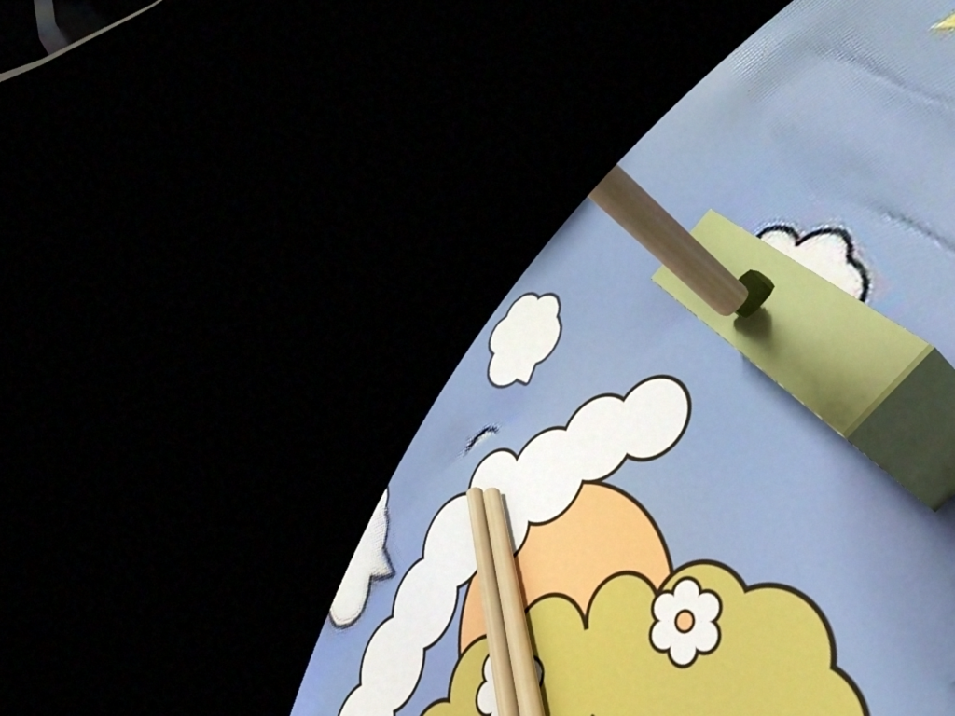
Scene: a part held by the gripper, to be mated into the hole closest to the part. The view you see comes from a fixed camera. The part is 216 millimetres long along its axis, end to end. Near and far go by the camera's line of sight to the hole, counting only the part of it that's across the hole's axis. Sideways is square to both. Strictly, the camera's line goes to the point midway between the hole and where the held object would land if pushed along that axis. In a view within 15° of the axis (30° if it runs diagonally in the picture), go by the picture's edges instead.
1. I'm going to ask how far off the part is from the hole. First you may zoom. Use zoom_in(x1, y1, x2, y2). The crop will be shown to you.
zoom_in(590, 190, 790, 390)
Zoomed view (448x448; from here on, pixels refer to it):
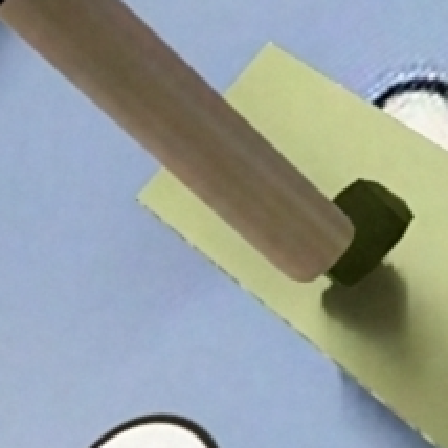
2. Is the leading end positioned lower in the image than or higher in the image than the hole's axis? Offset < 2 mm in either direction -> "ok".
lower
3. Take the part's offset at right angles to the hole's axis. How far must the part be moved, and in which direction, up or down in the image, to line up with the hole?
3 mm up
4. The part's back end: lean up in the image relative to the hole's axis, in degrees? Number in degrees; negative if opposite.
1
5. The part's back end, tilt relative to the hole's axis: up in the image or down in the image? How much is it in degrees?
up, 1 degree
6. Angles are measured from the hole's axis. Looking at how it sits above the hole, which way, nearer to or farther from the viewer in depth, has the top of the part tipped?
Away from the viewer
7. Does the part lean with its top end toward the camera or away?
away
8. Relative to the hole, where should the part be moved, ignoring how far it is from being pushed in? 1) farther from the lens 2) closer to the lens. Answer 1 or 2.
1
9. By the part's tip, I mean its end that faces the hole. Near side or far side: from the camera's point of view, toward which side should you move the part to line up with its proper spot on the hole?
Far side
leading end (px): (316, 248)
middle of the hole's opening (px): (354, 231)
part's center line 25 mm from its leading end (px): (126, 70)
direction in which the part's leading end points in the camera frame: [0.71, 0.47, 0.53]
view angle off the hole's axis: 43 degrees
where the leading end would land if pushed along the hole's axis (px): (355, 281)
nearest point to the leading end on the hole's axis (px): (317, 197)
